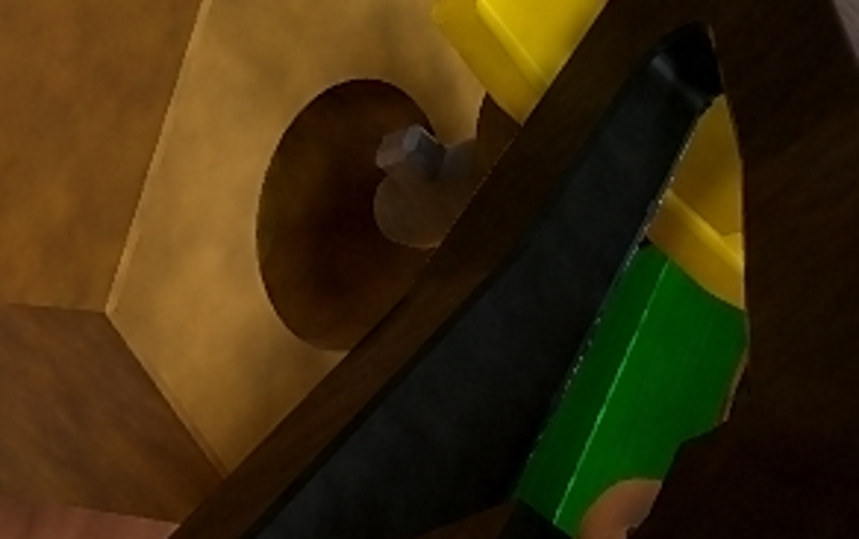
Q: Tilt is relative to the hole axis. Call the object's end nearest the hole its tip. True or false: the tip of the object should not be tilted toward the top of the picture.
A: False
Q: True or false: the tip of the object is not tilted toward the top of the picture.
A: True
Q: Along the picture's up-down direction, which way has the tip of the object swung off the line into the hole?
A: Downward
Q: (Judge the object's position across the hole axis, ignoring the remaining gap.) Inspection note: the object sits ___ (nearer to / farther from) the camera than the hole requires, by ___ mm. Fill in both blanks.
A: Farther from, 1 mm
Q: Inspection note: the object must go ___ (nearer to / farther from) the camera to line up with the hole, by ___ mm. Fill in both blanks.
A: Nearer to, 1 mm
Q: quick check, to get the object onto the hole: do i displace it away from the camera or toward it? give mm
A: toward the camera, 1 mm
